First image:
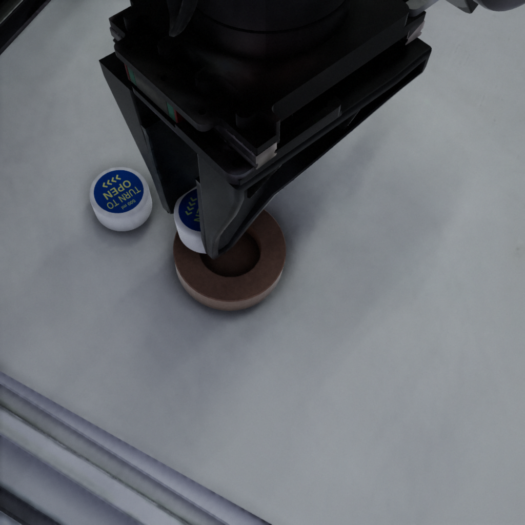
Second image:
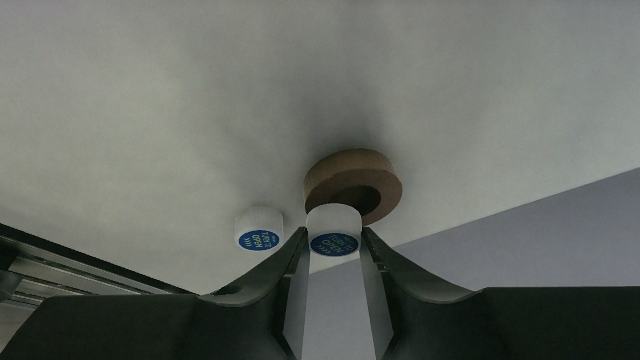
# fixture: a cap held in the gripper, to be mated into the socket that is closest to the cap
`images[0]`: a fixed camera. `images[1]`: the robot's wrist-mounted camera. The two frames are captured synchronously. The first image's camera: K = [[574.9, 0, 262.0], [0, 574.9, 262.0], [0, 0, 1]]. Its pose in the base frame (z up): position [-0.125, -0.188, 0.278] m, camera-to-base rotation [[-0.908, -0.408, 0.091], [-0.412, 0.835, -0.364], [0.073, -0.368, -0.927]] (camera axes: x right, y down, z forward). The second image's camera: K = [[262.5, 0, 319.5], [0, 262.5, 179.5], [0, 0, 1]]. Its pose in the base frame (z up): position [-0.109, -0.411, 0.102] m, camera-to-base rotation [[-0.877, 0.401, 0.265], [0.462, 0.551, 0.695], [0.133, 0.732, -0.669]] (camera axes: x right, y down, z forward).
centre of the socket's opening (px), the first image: (230, 247)
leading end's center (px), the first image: (208, 226)
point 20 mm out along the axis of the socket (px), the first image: (231, 230)
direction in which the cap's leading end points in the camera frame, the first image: [0.03, 0.47, 0.88]
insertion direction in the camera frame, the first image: [-0.07, 0.37, 0.93]
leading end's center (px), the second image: (333, 219)
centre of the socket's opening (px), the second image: (354, 203)
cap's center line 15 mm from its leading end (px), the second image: (334, 243)
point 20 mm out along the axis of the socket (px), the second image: (362, 234)
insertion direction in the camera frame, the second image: [-0.13, -0.73, 0.67]
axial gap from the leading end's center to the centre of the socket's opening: 6.7 mm
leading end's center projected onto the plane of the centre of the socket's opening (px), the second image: (331, 209)
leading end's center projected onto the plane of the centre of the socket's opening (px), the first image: (209, 232)
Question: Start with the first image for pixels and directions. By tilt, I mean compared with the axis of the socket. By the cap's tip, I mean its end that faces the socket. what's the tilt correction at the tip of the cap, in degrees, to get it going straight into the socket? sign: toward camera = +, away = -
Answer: -7°
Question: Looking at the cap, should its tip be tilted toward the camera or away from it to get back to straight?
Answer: away
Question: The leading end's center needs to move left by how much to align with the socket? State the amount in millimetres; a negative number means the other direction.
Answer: -10.5
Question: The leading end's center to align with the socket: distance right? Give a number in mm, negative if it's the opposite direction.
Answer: 10.5
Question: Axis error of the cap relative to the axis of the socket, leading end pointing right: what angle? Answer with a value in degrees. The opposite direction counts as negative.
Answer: 6
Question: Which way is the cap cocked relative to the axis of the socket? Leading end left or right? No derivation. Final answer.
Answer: right
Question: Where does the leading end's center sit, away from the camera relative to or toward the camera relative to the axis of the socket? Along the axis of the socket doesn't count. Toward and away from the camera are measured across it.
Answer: away
